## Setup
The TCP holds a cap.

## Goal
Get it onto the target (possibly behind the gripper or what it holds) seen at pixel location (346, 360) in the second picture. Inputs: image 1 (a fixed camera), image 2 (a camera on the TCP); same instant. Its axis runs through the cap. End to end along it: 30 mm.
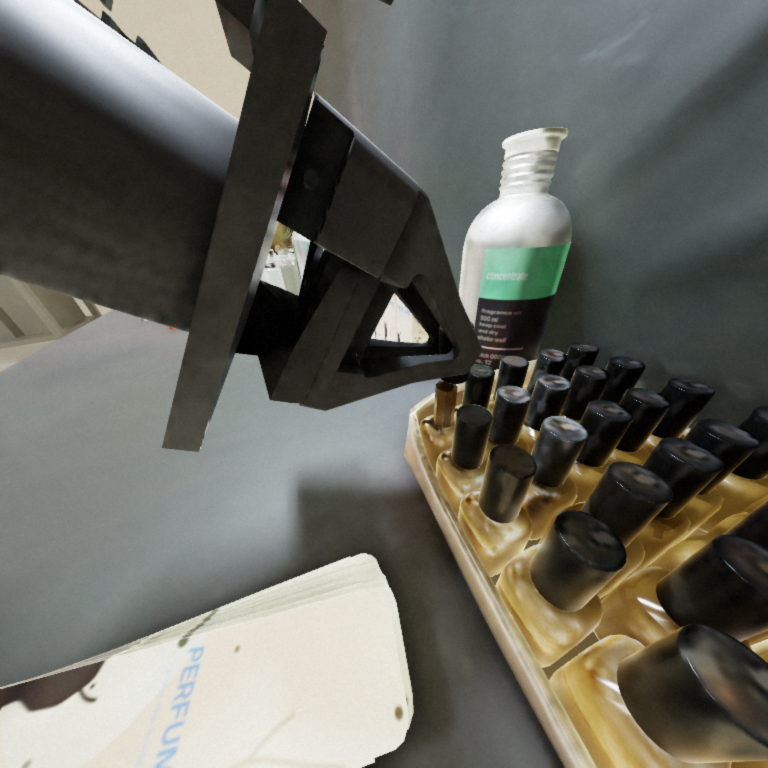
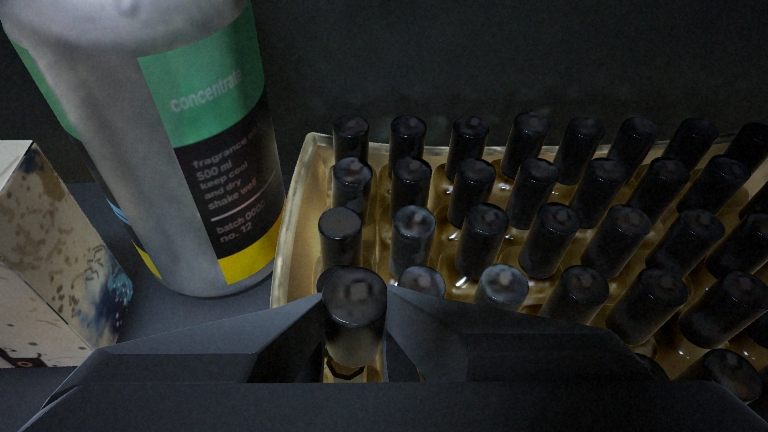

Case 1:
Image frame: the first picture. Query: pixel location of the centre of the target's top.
[446, 385]

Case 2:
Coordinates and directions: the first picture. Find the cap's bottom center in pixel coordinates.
[454, 376]

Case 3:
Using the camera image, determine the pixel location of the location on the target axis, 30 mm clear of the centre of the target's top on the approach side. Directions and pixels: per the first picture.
[451, 334]

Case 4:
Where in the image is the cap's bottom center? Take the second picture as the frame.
[354, 340]

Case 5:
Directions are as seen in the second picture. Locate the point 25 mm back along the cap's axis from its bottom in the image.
[355, 302]

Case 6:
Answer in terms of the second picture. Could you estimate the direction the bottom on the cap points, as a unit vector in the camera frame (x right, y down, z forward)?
[-0.06, 0.58, 0.81]

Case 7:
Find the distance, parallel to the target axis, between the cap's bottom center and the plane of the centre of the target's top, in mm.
7 mm

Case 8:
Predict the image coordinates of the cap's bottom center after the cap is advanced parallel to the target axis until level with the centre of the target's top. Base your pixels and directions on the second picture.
[354, 350]

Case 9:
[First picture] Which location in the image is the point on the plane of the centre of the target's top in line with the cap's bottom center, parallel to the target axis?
[453, 386]

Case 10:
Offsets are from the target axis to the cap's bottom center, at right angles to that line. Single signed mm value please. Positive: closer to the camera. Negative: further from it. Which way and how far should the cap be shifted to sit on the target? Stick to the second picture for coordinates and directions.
3

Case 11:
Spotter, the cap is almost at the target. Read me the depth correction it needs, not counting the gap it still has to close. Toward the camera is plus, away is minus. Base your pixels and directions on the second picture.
+3 mm

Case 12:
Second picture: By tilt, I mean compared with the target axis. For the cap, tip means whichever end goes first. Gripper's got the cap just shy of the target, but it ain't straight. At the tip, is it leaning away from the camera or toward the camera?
Away

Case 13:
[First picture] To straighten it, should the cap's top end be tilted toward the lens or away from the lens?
Away from the lens, 4.0 degrees.

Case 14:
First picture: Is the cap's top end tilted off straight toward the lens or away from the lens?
Toward the lens, 4.0 degrees.
